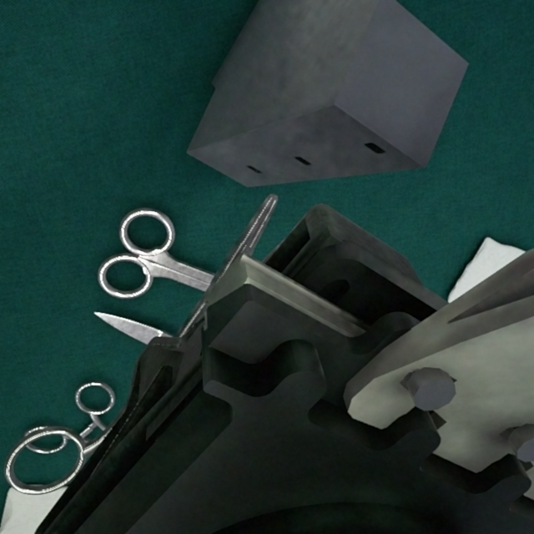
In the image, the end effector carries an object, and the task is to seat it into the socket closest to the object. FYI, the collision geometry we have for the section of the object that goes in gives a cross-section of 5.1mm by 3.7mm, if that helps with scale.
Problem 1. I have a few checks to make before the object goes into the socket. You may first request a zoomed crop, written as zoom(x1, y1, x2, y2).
zoom(180, 110, 360, 290)
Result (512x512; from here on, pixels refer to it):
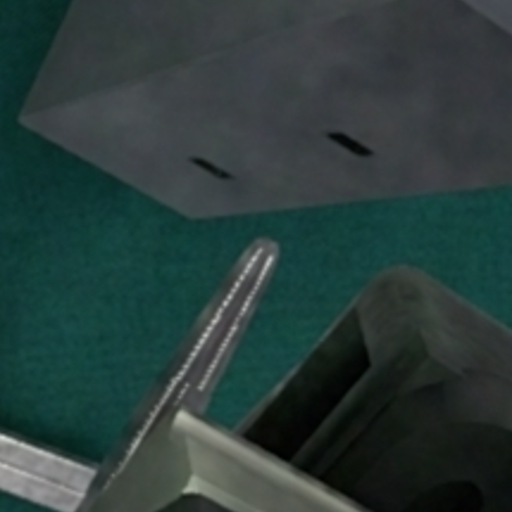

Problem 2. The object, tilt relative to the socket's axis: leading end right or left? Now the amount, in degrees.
right, 7 degrees

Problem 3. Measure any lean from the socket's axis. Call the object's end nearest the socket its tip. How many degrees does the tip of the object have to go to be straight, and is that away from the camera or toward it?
8°, away from the camera
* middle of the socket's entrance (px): (350, 144)
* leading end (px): (271, 240)
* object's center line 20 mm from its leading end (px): (185, 383)
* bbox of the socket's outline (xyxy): [326, 132, 374, 156]
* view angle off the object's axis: 85 degrees
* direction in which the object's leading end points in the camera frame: [0.51, -0.86, -0.03]
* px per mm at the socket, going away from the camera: 2.5
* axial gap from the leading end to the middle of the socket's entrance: 14.4 mm
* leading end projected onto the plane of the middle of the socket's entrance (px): (318, 133)
